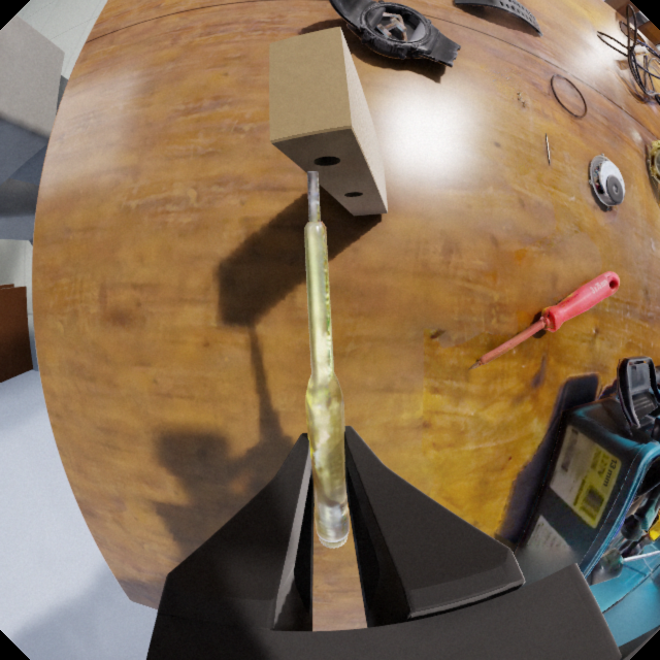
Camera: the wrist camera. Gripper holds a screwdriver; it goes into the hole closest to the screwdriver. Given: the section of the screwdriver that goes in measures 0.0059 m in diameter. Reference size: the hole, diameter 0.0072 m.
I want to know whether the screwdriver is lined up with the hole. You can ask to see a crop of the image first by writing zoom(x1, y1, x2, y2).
zoom(260, 120, 410, 270)
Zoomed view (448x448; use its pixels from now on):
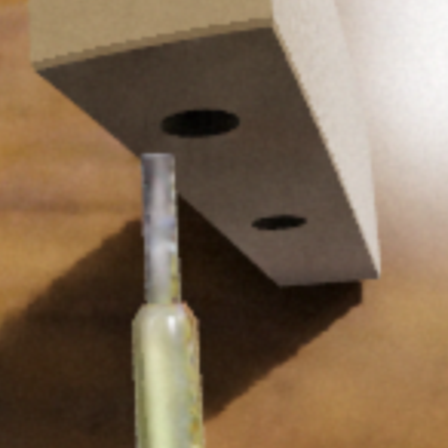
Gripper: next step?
Tilt the screwdriver's back end 8 deg toward the viewer, pivoting on its leading end. Shift the screwdriver 0.0040 m to the right and 0.0015 m toward the viewer. Then guide it straight in.
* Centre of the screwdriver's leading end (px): (156, 154)
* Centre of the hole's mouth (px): (199, 123)
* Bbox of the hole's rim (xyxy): [159, 109, 240, 137]
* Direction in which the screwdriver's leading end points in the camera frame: [-0.04, -0.95, -0.31]
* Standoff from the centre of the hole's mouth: 0.0022 m
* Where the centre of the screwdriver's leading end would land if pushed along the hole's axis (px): (155, 132)
